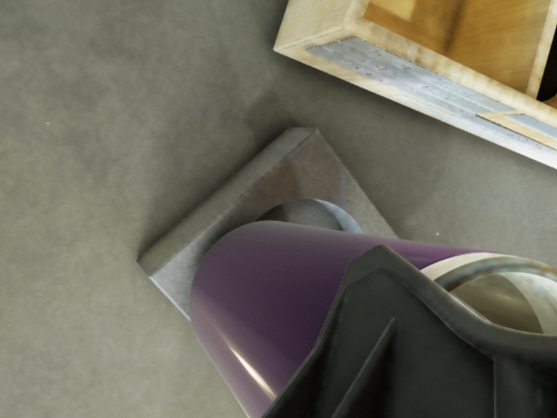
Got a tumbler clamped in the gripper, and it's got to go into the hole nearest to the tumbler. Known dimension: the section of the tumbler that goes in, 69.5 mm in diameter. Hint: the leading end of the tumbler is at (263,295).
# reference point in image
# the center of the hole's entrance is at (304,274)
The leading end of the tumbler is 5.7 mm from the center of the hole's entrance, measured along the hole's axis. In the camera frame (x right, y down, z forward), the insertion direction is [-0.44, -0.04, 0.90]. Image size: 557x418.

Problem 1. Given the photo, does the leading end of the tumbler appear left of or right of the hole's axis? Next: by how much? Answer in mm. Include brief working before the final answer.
Leading end at (263,295), hole at (304,274)
Gap along the axis ≈ 5.7 mm
Pushed straight in, it lands at (259,292)
Its miss has a component of 44.6 px left
Scale that way ≈ 2.07 px/mm
Offset = 44.6 / 2.07 = 21.5 mm
Final answer: Left, 21.5 mm

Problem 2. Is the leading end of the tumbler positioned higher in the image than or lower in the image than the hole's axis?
Lower

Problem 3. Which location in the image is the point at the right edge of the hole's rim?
(371,267)

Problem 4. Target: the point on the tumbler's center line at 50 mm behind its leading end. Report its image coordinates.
(309,324)

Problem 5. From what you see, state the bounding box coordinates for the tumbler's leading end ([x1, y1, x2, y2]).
[188, 220, 331, 371]

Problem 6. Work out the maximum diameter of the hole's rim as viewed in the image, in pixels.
156 px

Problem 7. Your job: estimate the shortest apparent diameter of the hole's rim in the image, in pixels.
138 px

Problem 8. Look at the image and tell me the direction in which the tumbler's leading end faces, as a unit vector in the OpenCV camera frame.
[-0.45, -0.02, 0.89]

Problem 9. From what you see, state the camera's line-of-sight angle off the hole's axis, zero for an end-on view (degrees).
26°
